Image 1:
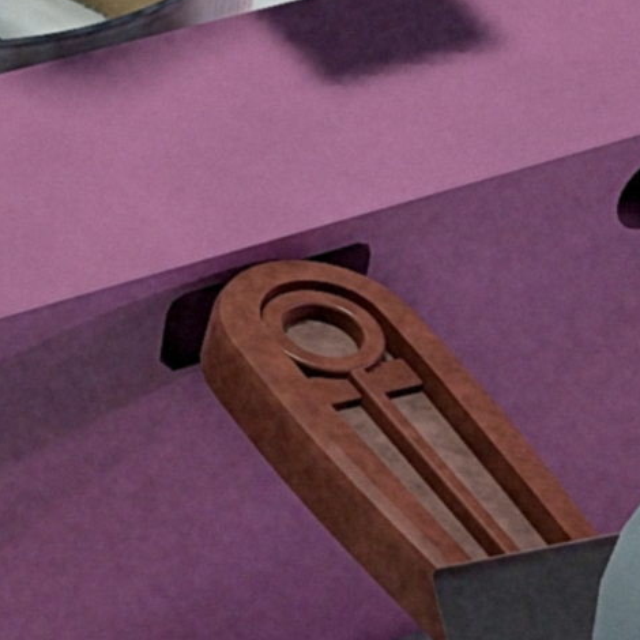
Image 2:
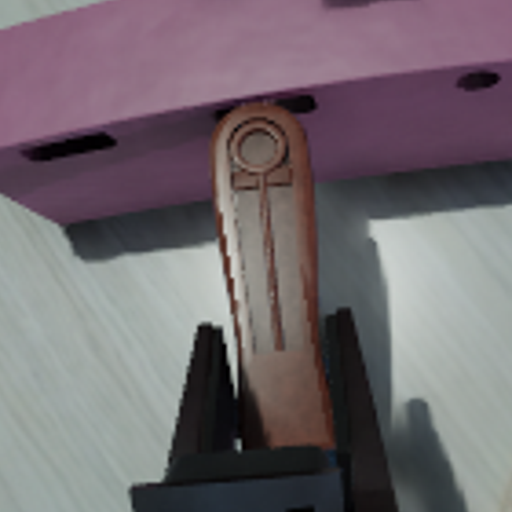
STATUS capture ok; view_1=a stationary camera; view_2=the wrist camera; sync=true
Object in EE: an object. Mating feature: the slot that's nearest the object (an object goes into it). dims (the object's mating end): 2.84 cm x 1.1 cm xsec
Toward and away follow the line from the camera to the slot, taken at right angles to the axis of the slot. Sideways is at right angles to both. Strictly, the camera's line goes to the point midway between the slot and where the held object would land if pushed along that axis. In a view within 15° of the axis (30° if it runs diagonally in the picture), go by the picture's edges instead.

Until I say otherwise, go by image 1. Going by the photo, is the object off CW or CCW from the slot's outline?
It's off 7° CW.

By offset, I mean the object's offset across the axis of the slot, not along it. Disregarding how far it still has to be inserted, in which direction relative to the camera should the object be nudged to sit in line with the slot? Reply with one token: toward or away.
away

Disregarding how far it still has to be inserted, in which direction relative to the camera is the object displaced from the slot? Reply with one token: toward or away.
toward
